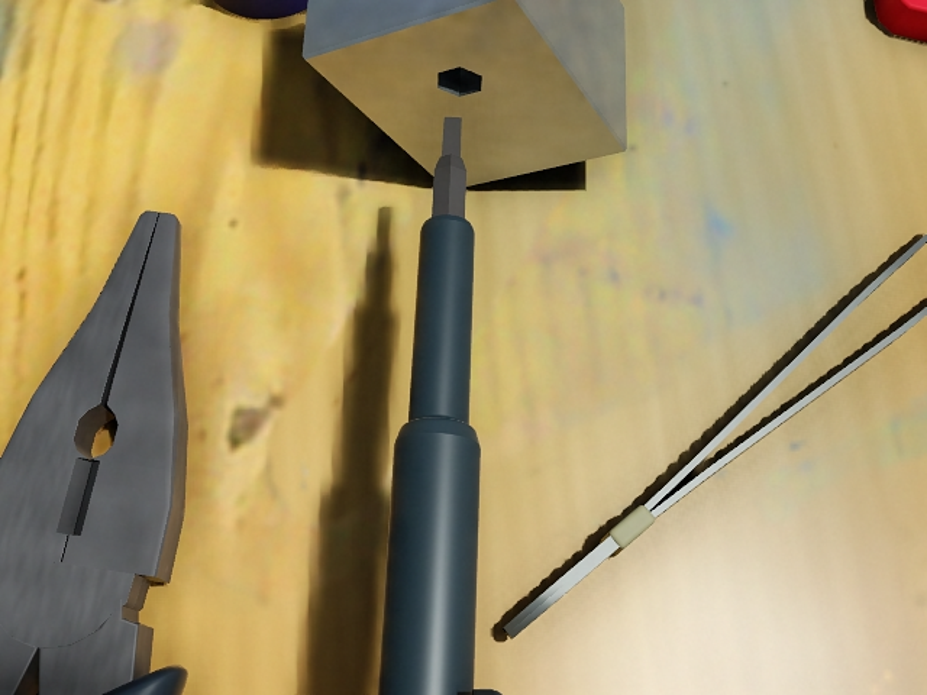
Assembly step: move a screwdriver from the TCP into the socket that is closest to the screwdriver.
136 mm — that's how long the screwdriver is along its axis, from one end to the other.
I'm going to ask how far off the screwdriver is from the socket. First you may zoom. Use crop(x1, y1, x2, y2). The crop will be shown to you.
crop(290, 40, 580, 330)
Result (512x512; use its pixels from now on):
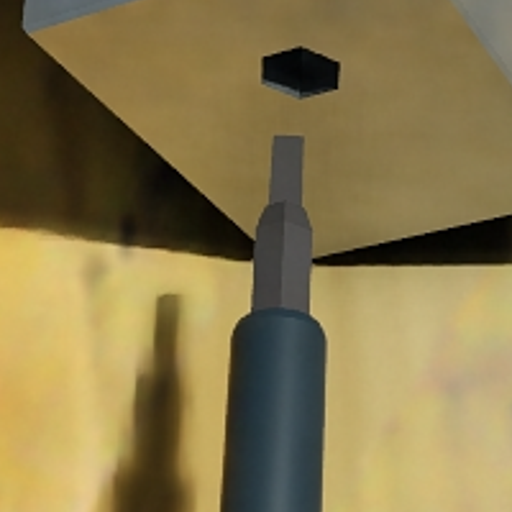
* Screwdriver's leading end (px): (288, 136)
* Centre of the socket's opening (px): (300, 73)
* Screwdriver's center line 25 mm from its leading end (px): (275, 418)
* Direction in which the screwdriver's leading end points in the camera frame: [0.03, -0.91, 0.41]
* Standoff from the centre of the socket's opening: 6.0 mm
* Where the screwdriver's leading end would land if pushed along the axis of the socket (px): (291, 71)
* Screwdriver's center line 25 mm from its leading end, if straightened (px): (274, 430)
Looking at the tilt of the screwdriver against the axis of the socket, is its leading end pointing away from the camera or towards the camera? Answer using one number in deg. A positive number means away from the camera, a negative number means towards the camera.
5
